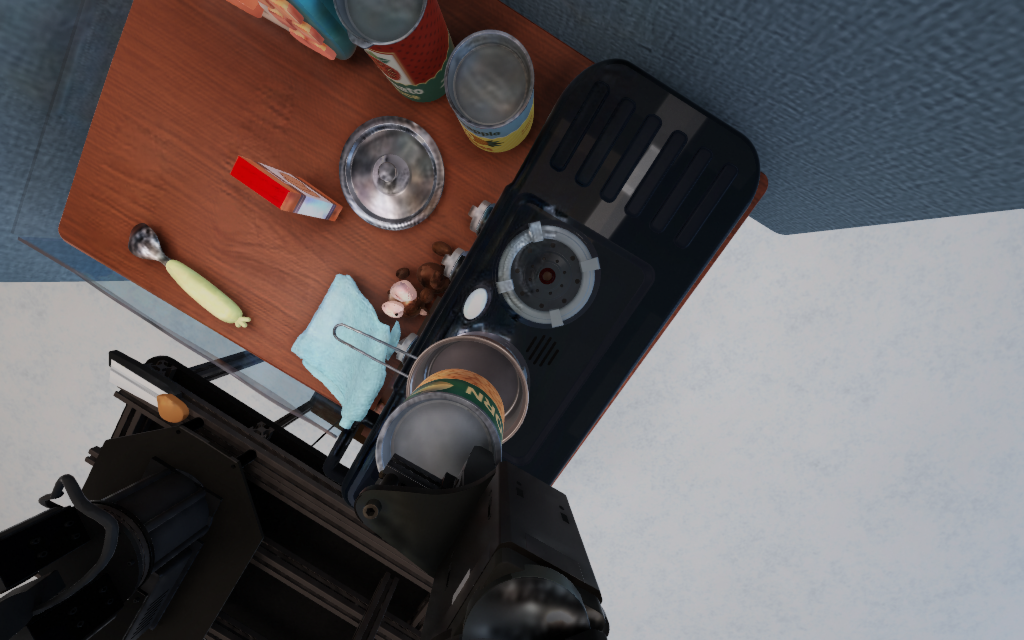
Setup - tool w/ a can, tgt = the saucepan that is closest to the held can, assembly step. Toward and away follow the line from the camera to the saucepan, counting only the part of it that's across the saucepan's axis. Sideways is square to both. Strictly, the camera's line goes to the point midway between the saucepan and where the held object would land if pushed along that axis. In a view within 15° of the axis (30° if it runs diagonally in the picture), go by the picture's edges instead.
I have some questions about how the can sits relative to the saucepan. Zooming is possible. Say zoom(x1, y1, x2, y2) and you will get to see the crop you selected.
zoom(370, 290, 570, 490)
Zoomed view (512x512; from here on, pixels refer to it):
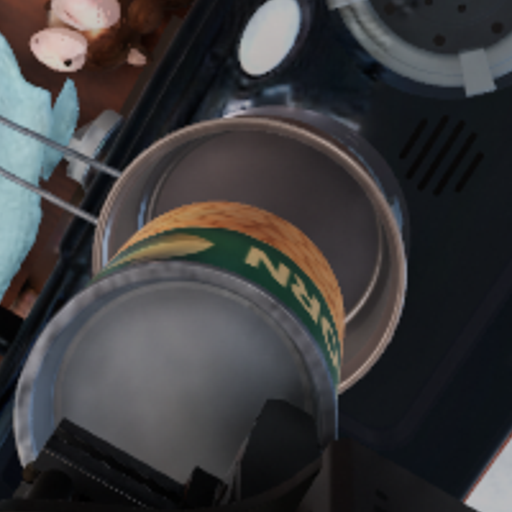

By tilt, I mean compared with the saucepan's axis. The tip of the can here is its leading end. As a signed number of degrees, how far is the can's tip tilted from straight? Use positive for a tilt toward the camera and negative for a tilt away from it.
-4.7°

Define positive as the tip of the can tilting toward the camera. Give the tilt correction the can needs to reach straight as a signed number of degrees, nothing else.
4.7

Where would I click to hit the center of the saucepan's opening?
(247, 273)

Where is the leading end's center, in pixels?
(222, 320)

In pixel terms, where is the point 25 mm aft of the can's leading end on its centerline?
(203, 359)

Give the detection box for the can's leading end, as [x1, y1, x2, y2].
[101, 201, 343, 435]

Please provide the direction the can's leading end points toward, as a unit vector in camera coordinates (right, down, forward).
[0.01, -0.10, 0.99]

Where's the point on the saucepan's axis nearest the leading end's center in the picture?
(223, 319)

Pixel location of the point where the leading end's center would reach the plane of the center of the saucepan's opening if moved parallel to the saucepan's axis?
(245, 273)
